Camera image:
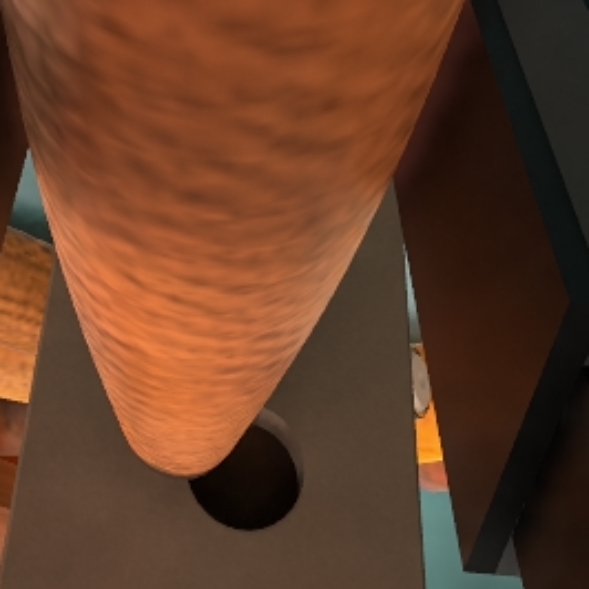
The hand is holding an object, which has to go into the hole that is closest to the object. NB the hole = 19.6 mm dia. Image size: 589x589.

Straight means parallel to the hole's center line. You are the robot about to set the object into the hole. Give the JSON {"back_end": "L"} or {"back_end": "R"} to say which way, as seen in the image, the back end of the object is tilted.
{"back_end": "R"}
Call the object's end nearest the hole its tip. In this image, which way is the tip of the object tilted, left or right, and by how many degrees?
Left, 2 degrees
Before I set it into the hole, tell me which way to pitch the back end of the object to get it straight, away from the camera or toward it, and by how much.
Away from the camera by 4°
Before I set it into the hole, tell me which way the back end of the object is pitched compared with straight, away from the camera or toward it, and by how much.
Toward the camera by 4°
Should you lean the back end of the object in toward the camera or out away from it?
away
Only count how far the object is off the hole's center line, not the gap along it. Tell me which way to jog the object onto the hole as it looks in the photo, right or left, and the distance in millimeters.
Right, 11 millimeters
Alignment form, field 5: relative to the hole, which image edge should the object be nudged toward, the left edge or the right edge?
Right edge
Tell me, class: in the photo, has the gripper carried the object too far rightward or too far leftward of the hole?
It has carried it too far leftward.
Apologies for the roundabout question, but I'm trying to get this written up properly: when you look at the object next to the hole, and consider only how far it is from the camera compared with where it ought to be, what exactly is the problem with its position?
It's too far from the camera
